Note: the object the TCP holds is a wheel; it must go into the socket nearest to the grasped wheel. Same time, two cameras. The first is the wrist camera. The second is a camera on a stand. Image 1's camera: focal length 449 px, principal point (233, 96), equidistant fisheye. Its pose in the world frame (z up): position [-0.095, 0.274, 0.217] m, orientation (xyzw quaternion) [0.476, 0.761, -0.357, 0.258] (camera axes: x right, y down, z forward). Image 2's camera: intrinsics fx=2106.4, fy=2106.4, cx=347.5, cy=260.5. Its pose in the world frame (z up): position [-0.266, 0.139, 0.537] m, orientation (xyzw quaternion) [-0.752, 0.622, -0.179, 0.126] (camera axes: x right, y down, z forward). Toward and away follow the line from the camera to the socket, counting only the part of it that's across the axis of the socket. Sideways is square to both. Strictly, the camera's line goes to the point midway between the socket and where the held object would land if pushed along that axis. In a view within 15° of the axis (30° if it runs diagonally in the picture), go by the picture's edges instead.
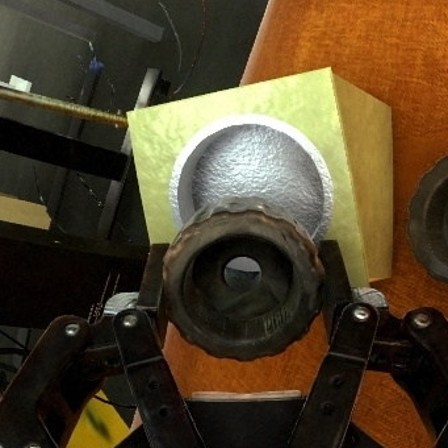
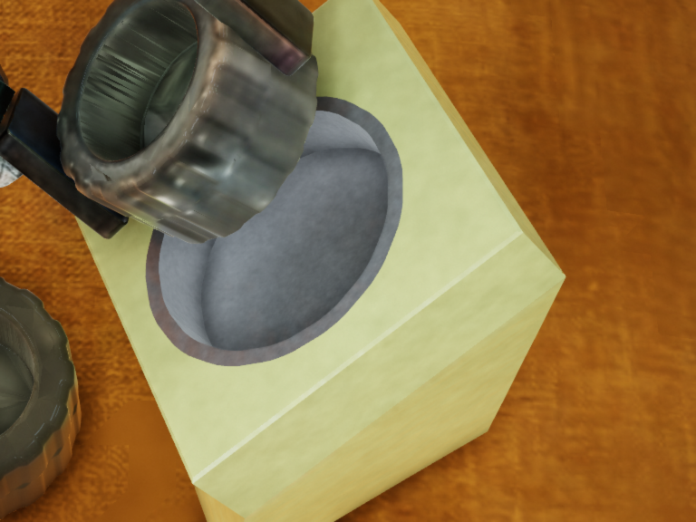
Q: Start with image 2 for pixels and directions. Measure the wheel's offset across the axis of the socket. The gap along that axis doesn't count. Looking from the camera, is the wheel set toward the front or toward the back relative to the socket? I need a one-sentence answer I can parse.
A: It is set toward the back.
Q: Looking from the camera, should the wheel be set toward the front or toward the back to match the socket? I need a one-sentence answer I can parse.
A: It should be set toward the front.
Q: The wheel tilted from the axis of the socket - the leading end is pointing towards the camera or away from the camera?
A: towards
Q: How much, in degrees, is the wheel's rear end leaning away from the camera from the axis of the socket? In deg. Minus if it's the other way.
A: 6
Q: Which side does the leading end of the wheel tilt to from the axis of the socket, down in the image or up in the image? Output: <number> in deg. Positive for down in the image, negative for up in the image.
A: -11
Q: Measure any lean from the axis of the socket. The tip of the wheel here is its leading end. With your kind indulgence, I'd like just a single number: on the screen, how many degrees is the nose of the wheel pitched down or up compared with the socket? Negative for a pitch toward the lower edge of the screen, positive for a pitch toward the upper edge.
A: +11°
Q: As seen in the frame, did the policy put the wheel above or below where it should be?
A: Above
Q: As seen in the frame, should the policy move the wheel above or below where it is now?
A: Below
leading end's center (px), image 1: (243, 265)
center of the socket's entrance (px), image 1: (248, 199)
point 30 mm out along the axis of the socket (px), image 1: (229, 212)
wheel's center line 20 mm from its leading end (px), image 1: (242, 282)
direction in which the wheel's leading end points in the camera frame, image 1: [0.04, 0.06, 1.00]
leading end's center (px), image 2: (229, 128)
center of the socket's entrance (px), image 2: (270, 227)
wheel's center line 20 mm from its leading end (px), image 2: (169, 96)
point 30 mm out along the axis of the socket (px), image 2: (200, 167)
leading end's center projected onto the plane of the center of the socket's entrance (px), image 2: (249, 145)
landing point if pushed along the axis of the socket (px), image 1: (248, 259)
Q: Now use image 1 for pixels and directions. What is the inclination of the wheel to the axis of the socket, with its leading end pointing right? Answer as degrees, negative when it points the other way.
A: -13
